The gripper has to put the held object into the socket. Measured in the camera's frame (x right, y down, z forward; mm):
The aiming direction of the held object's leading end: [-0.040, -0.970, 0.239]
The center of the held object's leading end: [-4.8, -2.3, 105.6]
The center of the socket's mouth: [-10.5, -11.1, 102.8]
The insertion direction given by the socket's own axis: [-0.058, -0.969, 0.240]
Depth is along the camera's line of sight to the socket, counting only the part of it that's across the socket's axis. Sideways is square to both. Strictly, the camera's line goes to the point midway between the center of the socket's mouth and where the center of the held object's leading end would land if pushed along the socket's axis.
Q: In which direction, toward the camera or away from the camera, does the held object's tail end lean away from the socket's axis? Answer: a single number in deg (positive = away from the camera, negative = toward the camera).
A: 0

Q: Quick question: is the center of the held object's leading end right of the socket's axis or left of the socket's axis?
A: right

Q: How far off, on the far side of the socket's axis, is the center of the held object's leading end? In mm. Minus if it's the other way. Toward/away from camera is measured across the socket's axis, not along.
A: 4

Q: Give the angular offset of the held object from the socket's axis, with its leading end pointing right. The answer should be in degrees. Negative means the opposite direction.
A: 1
